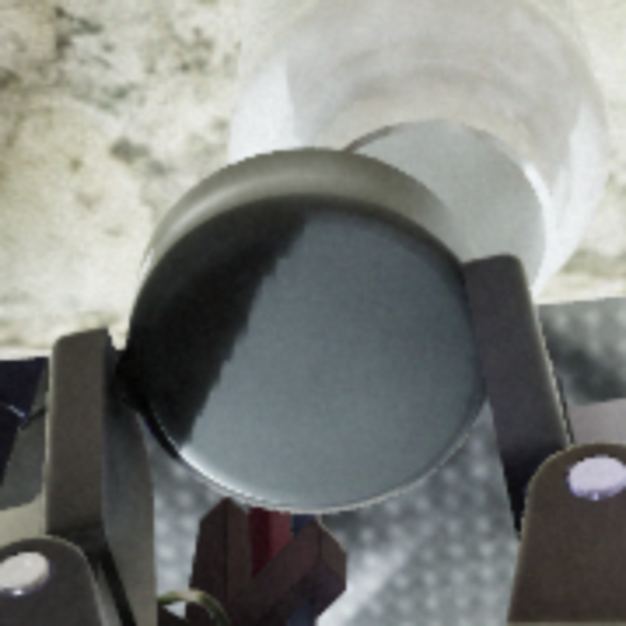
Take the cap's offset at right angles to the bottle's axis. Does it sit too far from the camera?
Yes.

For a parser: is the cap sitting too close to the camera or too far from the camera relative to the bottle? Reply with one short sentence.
It is too far from the camera.

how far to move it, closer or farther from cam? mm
closer, 1.0 mm

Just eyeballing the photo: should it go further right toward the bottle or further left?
It should go further right.
